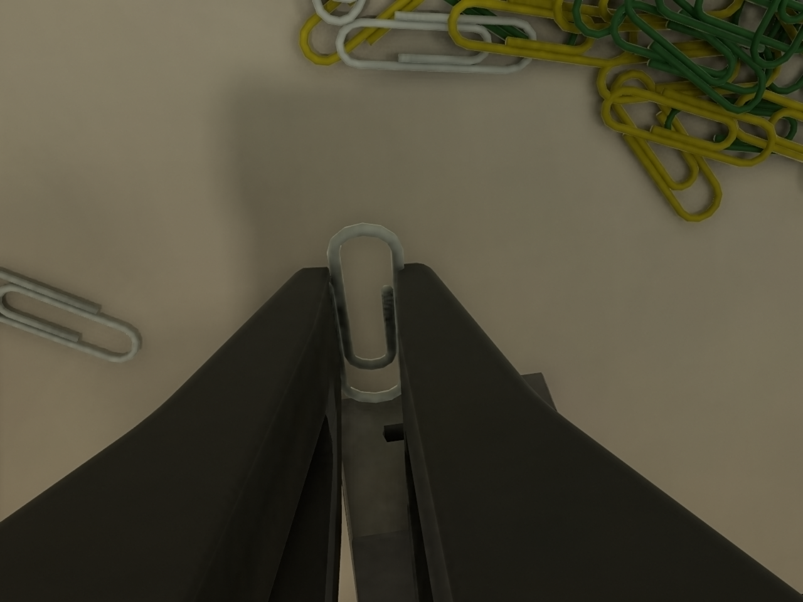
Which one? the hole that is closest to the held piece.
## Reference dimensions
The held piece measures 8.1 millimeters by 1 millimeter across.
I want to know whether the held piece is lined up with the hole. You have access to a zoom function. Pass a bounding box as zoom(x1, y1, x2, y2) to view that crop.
zoom(220, 100, 640, 520)
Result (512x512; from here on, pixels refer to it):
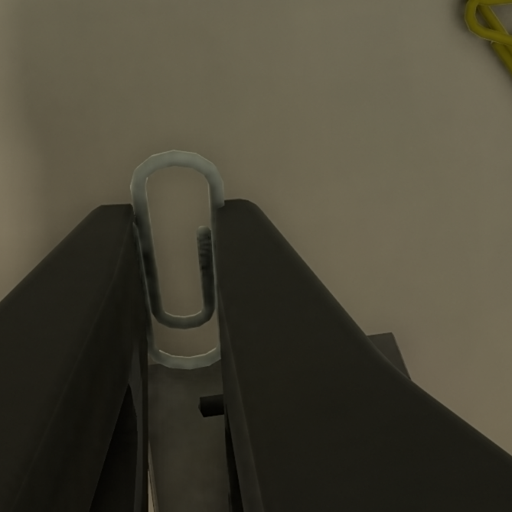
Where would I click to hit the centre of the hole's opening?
x=246, y=401
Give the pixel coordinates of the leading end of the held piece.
x=189, y=366
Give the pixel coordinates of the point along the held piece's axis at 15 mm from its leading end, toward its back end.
x=178, y=271
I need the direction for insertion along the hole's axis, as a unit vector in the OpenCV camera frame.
[0.02, 0.74, 0.67]
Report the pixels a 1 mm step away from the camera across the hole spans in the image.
8.0
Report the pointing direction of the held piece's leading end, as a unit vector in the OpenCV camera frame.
[0.04, 0.62, 0.79]
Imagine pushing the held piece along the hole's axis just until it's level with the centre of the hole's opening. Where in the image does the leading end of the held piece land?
x=192, y=406
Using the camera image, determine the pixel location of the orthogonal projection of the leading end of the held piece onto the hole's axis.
x=246, y=360
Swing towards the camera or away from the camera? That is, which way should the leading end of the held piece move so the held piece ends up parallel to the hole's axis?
Towards
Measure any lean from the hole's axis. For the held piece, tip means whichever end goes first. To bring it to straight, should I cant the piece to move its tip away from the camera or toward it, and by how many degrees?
Tip toward the camera, 9°
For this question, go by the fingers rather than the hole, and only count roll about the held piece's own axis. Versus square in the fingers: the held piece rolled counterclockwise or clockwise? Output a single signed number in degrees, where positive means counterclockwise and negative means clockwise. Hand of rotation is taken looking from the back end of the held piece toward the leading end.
0
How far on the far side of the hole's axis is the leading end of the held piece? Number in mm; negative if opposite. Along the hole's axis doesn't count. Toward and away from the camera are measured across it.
-0.5
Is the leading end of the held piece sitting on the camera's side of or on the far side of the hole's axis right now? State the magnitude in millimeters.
0.5 mm to the camera's side
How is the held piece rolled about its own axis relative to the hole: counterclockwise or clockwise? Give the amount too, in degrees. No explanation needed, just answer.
7° clockwise
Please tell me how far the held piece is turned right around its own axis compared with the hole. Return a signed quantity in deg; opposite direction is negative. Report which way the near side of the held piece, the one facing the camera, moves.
-7
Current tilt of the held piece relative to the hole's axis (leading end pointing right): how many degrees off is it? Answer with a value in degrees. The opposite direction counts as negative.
1
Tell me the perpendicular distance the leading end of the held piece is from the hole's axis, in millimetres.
5.4
